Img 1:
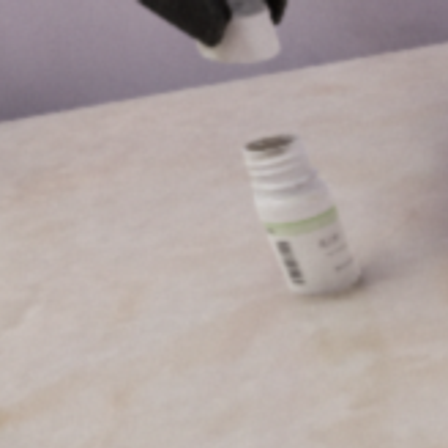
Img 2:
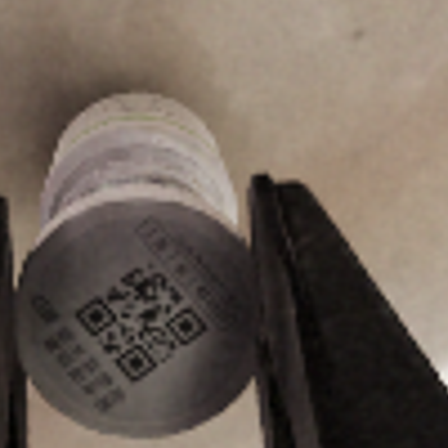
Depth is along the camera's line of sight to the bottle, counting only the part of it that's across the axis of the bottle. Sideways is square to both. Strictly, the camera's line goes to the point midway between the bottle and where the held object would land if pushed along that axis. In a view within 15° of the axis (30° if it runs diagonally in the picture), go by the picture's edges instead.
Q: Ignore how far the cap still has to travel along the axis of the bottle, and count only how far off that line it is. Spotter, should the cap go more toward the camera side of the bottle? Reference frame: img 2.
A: No

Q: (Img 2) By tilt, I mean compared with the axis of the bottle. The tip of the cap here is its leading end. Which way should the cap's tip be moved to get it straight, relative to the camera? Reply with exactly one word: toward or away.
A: toward
